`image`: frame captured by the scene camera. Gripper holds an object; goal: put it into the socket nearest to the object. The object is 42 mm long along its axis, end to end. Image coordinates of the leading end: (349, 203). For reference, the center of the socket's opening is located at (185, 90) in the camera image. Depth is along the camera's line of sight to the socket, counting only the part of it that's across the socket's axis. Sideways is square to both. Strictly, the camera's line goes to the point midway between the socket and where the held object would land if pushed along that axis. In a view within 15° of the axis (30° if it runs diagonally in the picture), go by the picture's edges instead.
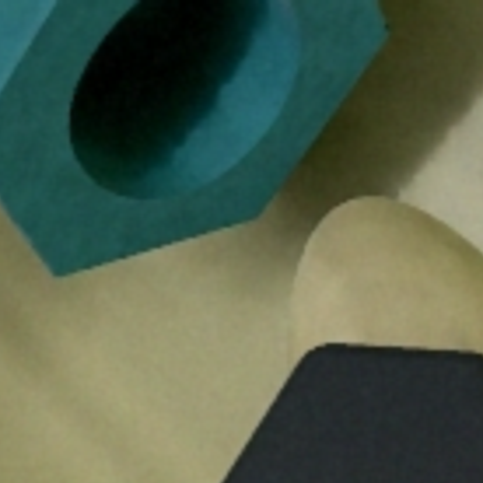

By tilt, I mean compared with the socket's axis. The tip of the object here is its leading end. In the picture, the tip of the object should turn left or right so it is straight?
left
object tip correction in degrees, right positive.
-18
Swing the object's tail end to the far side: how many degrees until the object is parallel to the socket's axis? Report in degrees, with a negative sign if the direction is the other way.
-17
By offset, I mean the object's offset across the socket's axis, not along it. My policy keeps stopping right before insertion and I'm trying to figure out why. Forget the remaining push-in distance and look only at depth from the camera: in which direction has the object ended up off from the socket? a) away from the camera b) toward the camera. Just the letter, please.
b
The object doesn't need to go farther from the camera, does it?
Yes, it does.
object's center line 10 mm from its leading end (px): (395, 325)
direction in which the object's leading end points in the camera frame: [-0.33, -0.93, 0.15]
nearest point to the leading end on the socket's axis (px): (331, 271)
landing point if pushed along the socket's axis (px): (198, 21)
